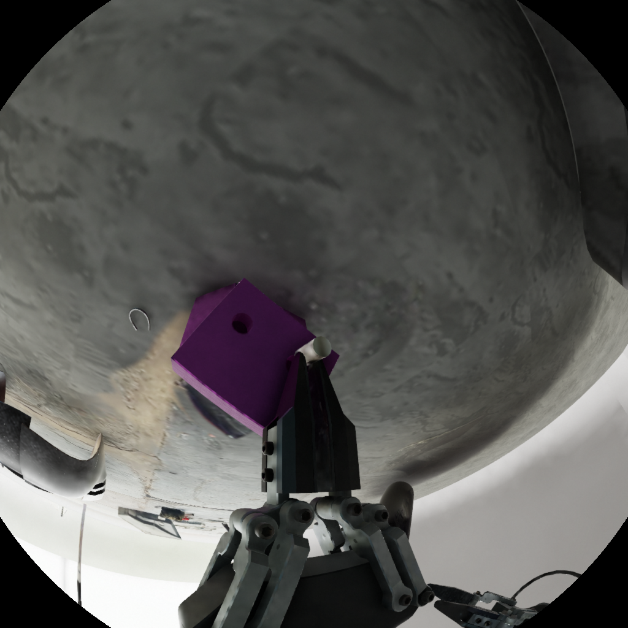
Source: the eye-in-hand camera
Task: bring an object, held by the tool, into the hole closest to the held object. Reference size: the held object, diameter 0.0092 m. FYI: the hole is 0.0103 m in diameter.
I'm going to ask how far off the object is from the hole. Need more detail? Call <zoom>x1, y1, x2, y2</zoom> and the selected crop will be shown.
<zoom>250, 330, 350, 430</zoom>
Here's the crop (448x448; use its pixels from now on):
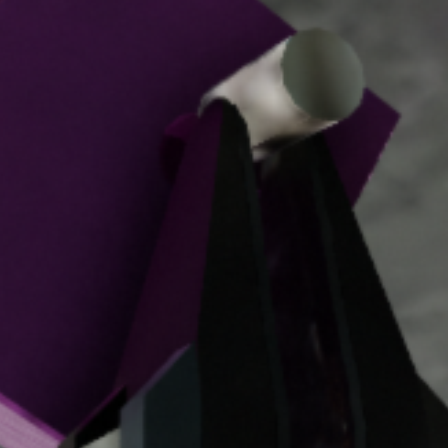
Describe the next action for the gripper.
Shift the object 2 mm down in the image and 3 mm toward the camera. Then guide it straight in.
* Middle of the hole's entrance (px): [203, 158]
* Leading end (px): [236, 123]
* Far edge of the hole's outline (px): [240, 138]
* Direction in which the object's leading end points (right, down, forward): [-0.49, 0.39, 0.78]
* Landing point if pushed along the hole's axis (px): [219, 132]
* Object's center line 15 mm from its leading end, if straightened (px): [307, 85]
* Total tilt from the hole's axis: 1 degree
